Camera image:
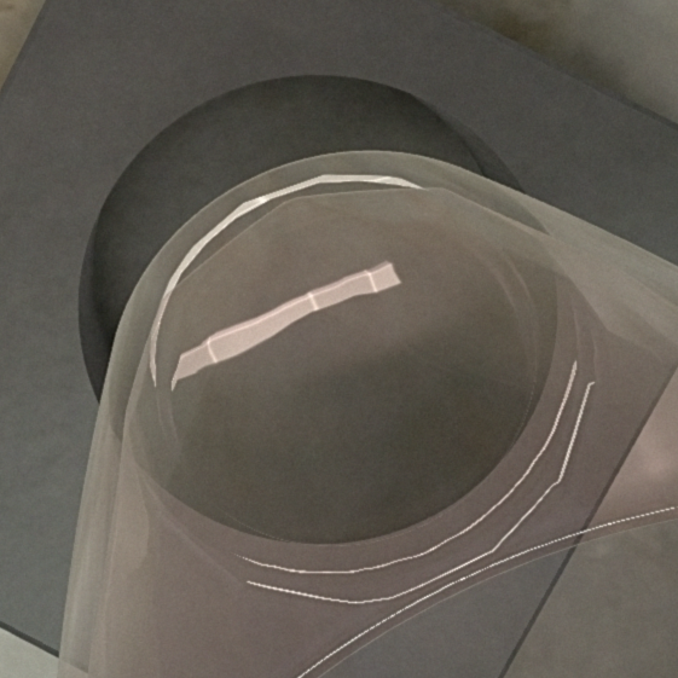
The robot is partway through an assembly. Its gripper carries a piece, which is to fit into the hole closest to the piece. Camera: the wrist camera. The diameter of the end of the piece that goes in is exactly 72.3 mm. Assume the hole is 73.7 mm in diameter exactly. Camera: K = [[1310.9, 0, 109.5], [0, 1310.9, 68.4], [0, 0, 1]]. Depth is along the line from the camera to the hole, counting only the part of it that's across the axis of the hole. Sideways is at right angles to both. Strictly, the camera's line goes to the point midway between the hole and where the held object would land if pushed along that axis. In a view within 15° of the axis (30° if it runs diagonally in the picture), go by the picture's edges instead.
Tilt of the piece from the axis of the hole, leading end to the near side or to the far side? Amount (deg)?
13° to the near side
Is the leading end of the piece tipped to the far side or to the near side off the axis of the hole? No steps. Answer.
Near side
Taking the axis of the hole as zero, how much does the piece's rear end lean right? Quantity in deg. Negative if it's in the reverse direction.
3
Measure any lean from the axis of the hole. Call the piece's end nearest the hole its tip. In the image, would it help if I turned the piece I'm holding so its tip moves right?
Yes
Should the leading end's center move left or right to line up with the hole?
Left
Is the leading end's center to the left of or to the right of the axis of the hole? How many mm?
1 mm right
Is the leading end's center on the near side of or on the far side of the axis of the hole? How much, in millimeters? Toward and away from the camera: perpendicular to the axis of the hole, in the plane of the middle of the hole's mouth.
1 mm to the near side
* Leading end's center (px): (348, 376)
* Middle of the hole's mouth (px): (315, 312)
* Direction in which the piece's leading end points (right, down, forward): [-0.07, -0.25, 0.97]
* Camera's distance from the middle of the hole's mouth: 20.9 cm
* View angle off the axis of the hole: 15°
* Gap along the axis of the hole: 36 mm
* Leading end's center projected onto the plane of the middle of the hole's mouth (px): (319, 306)
